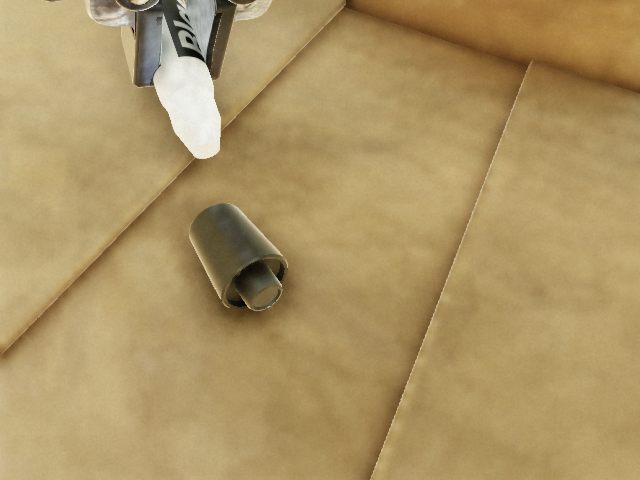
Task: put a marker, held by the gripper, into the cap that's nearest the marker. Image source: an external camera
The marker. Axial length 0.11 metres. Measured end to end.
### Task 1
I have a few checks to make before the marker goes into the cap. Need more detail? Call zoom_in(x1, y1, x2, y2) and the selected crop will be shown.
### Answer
zoom_in(90, 10, 370, 290)
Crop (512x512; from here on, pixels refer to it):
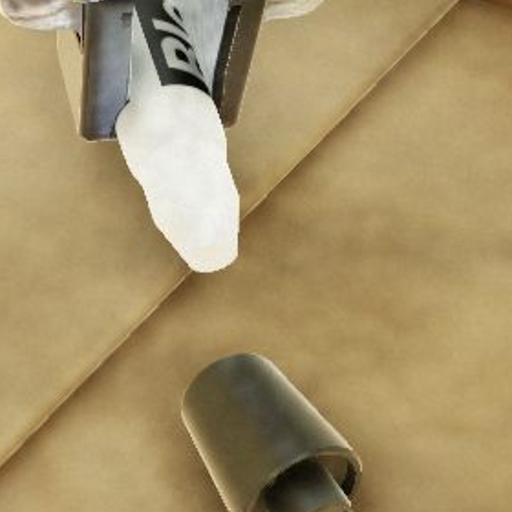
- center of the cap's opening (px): (228, 392)
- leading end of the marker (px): (213, 257)
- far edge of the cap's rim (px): (247, 416)
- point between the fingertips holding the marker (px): (146, 89)
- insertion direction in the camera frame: [0.55, 0.66, -0.52]
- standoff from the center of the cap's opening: 26 mm
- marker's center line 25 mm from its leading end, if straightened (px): (148, 172)
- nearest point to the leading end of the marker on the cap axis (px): (152, 286)
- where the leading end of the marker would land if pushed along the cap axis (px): (292, 359)

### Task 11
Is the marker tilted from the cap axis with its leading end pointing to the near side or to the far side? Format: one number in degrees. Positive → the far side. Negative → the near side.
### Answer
+11

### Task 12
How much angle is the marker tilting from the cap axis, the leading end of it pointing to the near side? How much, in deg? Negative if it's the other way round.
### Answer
-11

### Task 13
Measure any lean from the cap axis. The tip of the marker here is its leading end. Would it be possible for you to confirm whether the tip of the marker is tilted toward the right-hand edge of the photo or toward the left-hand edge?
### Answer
It is tilted toward the left-hand edge.

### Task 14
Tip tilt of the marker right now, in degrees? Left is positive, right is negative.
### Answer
+16°

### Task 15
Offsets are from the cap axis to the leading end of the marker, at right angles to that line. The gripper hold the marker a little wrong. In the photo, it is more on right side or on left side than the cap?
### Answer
Right side

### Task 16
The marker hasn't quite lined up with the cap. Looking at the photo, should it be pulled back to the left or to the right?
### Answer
It should be pulled back to the left.
